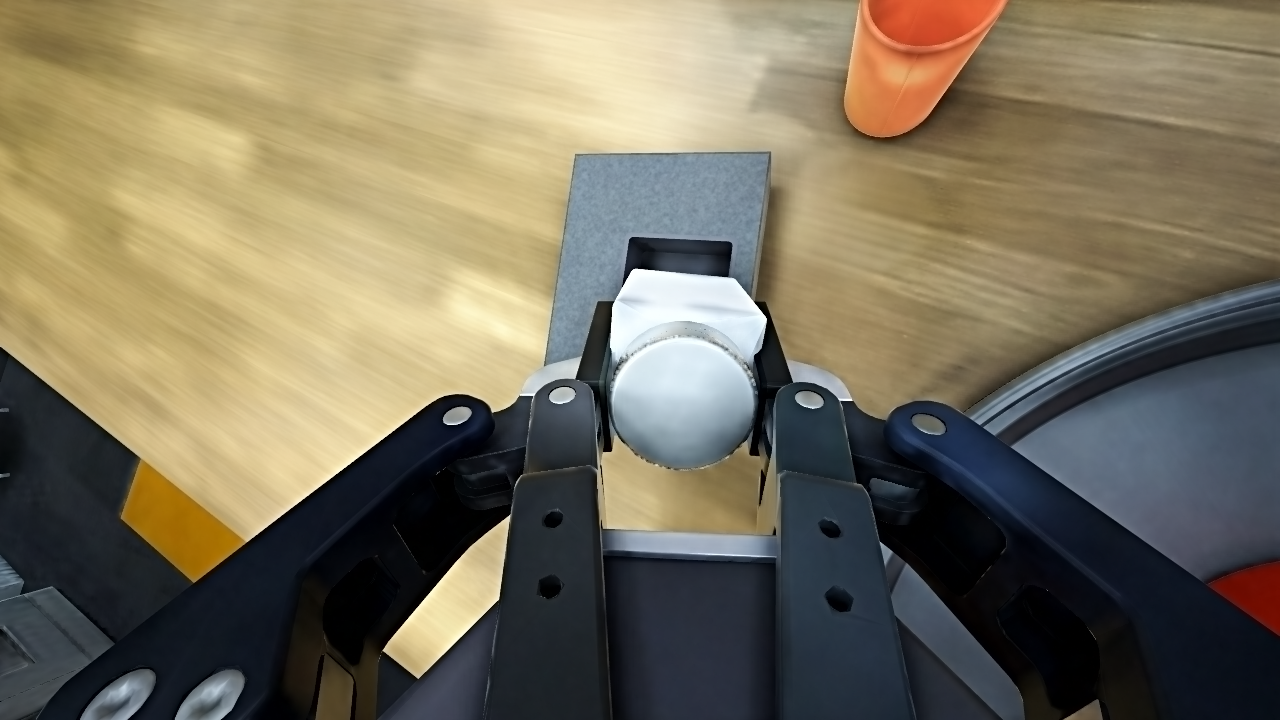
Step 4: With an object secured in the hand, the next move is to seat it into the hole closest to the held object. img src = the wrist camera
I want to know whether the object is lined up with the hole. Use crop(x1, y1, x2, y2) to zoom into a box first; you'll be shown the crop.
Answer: crop(510, 110, 920, 520)
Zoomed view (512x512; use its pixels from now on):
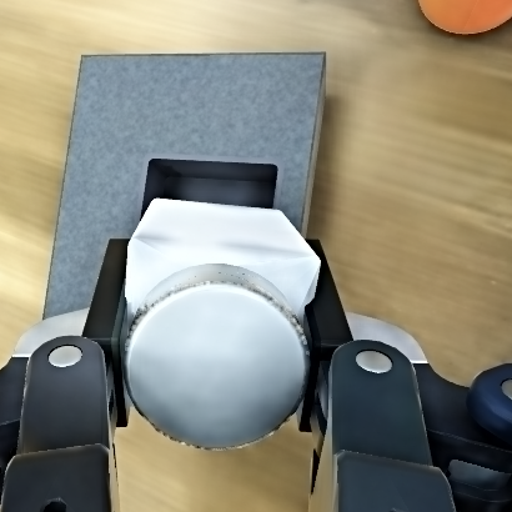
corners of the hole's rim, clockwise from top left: x=149, y=158, x=278, y=164, x=259, y=300, x=130, y=284
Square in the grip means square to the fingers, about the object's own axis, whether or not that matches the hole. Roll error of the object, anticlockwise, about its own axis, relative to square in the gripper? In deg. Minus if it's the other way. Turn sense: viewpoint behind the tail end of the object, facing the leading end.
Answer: -6
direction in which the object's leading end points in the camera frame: [0.07, -0.35, 0.93]
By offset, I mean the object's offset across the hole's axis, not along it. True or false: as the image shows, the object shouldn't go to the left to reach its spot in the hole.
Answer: False
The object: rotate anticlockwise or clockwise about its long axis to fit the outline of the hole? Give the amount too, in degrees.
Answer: 1° anticlockwise
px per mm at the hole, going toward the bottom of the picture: 3.2
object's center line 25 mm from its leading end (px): x=211, y=295
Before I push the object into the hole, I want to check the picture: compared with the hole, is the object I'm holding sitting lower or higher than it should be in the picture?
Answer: lower
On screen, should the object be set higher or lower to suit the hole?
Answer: higher
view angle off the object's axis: 16°
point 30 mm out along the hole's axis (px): x=176, y=201
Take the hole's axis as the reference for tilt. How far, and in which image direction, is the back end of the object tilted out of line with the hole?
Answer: 11° to the right
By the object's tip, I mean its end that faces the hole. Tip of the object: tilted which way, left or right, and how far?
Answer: 11° to the left
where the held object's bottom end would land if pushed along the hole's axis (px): x=219, y=273
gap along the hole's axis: 14 mm
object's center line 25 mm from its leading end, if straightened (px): x=187, y=251
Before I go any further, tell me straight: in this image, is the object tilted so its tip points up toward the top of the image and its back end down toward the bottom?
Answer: Yes
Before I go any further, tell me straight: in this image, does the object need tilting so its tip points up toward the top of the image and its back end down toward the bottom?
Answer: No
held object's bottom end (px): x=209, y=266
